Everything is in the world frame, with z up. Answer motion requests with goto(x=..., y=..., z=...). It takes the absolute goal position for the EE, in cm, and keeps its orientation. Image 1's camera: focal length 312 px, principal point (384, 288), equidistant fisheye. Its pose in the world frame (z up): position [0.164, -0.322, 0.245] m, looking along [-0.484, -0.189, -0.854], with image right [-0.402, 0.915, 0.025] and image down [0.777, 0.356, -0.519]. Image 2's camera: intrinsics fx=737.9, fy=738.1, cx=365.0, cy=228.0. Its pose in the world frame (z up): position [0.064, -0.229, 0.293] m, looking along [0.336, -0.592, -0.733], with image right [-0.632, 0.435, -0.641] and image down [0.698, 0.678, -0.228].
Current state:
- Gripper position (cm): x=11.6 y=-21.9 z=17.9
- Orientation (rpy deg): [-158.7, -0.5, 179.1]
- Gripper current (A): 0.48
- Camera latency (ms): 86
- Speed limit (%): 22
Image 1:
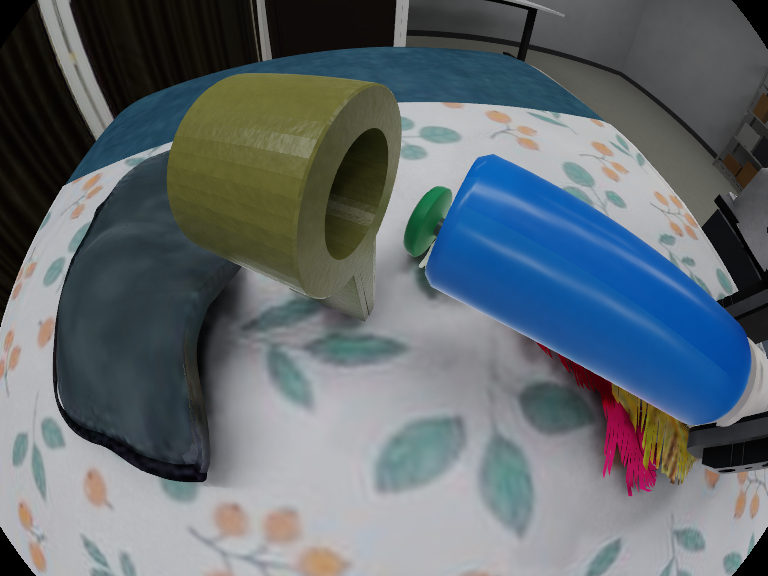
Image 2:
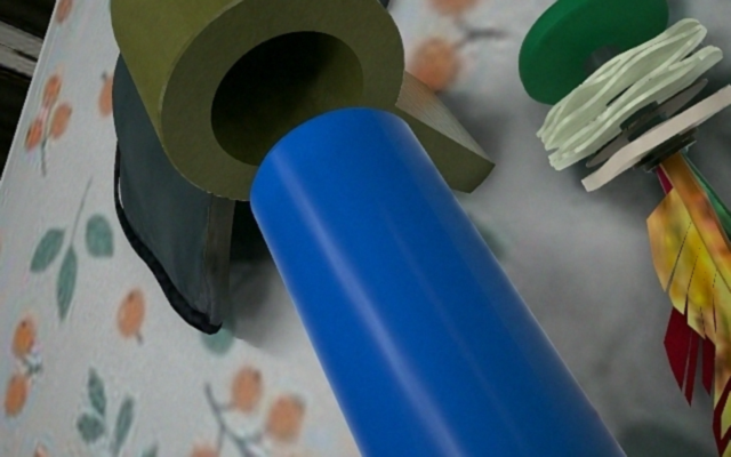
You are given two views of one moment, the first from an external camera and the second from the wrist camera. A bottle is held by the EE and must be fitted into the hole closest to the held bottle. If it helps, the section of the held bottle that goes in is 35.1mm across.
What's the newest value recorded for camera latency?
86 ms
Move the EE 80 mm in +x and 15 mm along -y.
goto(x=19.6, y=-23.4, z=17.9)
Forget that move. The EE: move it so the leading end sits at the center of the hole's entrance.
goto(x=11.7, y=-24.3, z=17.7)
